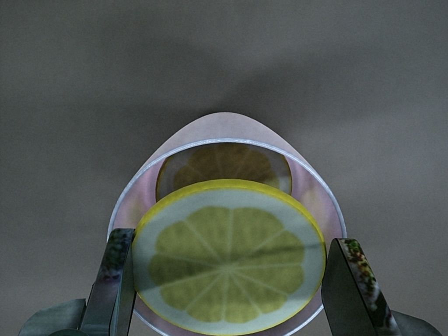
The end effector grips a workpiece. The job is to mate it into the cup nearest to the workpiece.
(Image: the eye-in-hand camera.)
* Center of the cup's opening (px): [227, 254]
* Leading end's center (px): [227, 260]
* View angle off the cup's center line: 30°
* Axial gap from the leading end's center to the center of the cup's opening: 6.4 mm
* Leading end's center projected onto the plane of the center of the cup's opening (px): [227, 250]
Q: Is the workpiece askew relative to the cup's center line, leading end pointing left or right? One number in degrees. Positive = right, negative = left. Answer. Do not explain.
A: 0
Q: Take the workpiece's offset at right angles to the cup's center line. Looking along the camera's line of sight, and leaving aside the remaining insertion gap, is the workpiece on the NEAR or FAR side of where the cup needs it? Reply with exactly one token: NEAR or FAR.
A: NEAR
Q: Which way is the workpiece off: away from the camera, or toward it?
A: toward
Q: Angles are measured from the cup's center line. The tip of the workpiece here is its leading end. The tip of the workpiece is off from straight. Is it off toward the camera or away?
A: toward
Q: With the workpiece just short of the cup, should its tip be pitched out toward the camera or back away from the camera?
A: Back away from the camera
